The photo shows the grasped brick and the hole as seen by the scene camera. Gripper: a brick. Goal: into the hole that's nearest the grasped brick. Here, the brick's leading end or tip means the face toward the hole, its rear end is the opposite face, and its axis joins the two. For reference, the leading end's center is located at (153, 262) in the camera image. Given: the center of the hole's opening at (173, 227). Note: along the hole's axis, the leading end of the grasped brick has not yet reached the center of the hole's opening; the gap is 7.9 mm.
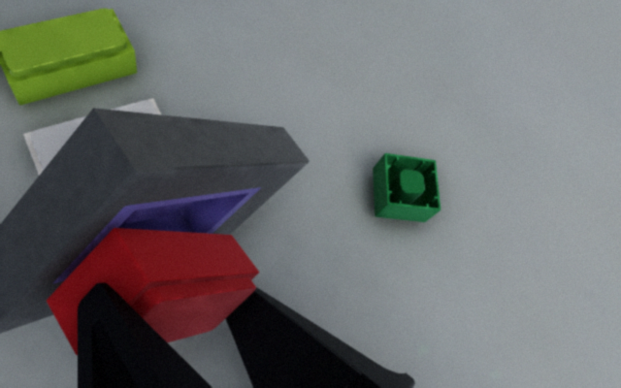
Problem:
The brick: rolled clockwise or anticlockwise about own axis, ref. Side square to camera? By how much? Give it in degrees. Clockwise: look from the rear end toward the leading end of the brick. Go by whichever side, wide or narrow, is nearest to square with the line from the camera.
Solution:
32° anticlockwise

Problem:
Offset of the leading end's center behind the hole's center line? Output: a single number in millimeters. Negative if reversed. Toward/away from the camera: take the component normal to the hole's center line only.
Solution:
-4.5

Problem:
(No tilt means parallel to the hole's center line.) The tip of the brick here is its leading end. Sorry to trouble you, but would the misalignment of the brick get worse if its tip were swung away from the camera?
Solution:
Yes
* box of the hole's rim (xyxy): [74, 193, 249, 273]
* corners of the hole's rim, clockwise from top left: (134, 210), (249, 193), (199, 239), (74, 273)
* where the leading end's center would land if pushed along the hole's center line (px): (141, 244)
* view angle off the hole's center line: 73°
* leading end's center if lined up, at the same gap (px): (185, 245)

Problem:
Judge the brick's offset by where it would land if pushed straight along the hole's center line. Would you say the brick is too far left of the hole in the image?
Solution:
Yes

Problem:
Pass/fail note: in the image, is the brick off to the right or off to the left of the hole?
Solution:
Off to the left
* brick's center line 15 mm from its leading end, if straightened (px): (177, 298)
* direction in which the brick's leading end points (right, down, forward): [-0.61, -0.72, 0.32]
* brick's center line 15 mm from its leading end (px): (176, 297)

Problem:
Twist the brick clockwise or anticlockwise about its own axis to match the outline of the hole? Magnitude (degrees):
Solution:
8° anticlockwise

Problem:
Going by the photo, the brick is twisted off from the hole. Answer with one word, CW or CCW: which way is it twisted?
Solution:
CW
